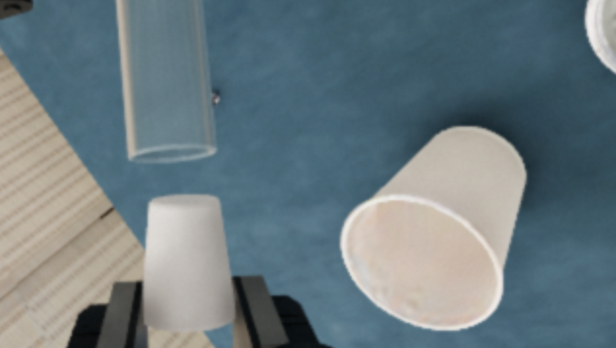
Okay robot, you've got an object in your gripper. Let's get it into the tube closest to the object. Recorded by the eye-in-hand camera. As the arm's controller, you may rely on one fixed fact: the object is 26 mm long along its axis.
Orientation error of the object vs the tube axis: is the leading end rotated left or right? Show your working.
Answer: Leading end at (184, 199)
20 mm back along its center line: (187, 290)
If it were straight, that would be at (192, 293)
The difference has a component of 4.8 px left
At about 4.66 px/mm, that's 4.8 / 4.66 = 1.0 mm
Its tail end leans asin(1.0 / 20) = 3° that way, so its leading end points right
Answer: right
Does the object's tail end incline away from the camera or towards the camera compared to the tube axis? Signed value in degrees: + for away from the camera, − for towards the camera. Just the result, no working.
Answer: 13
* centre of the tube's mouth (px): (172, 156)
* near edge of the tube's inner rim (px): (172, 149)
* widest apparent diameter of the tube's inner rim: 79 px
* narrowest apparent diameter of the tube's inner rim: 12 px
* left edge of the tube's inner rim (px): (133, 159)
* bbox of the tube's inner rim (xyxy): [133, 149, 212, 162]
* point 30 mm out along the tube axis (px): (184, 285)
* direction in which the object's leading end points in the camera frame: [-0.03, -1.00, -0.08]
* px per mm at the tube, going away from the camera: 0.6
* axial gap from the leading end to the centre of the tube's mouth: 11.4 mm
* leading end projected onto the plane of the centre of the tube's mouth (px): (179, 147)
